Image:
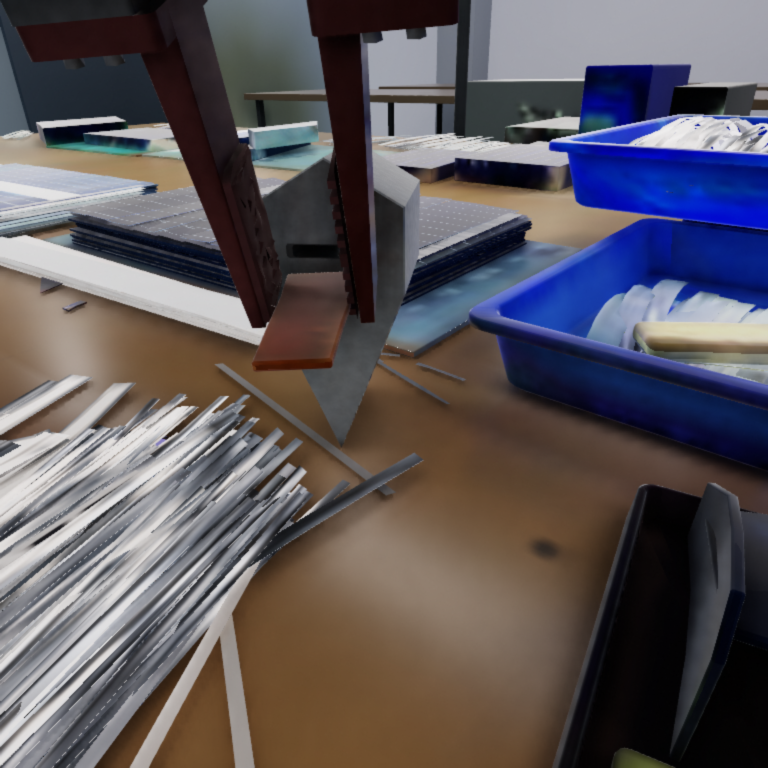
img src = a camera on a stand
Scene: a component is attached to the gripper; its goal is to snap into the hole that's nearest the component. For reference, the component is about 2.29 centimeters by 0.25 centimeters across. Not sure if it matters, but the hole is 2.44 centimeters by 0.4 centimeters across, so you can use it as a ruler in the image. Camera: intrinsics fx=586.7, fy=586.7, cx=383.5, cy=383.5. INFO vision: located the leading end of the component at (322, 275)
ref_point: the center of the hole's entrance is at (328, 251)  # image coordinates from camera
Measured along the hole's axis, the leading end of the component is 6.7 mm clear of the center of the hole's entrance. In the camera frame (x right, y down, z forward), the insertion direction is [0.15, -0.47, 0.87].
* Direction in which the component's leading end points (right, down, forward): [0.02, -0.48, 0.88]
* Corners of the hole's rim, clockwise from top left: (292, 244), (365, 246), (365, 258), (293, 256)

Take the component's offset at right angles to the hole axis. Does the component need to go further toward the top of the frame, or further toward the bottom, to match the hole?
Further toward the top

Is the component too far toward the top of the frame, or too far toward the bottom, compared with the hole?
Too far toward the bottom
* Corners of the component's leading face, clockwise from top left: (287, 273), (358, 270), (358, 277), (288, 280)
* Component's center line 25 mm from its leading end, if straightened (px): (302, 302)
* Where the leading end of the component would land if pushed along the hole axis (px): (327, 269)

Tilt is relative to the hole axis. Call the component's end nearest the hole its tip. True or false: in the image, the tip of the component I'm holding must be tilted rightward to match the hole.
True

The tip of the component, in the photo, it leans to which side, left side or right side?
left

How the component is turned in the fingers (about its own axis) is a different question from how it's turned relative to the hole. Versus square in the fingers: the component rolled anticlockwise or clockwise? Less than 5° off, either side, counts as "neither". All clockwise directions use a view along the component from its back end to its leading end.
neither

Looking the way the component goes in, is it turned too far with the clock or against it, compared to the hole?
Against it

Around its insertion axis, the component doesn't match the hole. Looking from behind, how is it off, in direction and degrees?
Counter-clockwise by 1.8°
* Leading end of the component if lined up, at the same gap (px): (323, 257)
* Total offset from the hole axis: 6 mm
